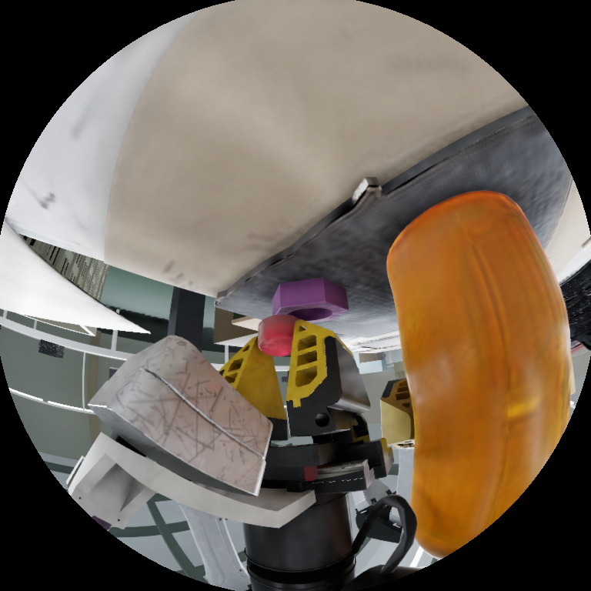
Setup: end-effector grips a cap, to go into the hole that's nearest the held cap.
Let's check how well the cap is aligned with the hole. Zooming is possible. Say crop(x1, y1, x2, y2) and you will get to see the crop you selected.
crop(210, 190, 390, 370)
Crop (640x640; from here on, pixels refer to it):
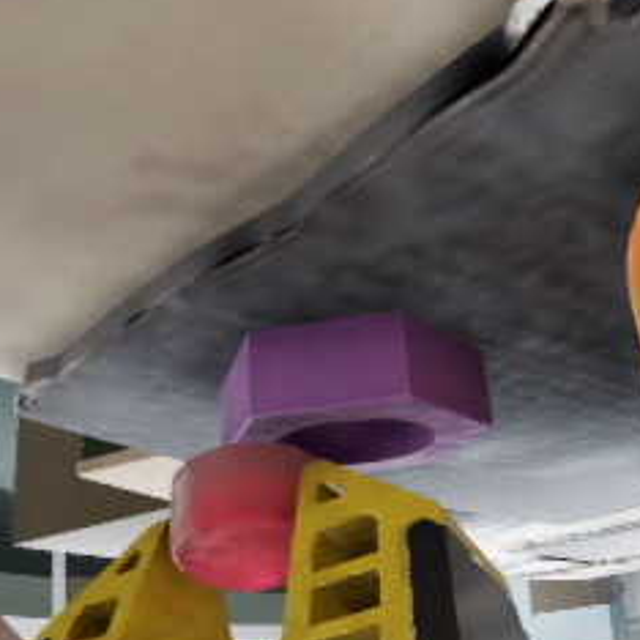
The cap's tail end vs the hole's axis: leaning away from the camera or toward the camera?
Toward
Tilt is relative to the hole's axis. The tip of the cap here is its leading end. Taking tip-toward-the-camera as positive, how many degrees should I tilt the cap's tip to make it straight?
19 degrees
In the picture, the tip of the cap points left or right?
left
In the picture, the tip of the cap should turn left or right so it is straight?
right
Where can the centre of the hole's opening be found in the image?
(354, 444)
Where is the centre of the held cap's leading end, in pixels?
(251, 484)
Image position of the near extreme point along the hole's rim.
(358, 419)
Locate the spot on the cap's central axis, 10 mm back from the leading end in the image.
(253, 528)
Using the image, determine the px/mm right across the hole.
4.8
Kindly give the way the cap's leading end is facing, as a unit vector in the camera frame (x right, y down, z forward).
[-0.08, -0.76, 0.64]
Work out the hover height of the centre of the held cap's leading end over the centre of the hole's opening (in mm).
7.8
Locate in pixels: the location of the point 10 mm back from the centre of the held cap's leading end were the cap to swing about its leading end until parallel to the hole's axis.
(253, 533)
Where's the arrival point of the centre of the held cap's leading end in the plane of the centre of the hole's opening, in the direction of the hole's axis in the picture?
(250, 447)
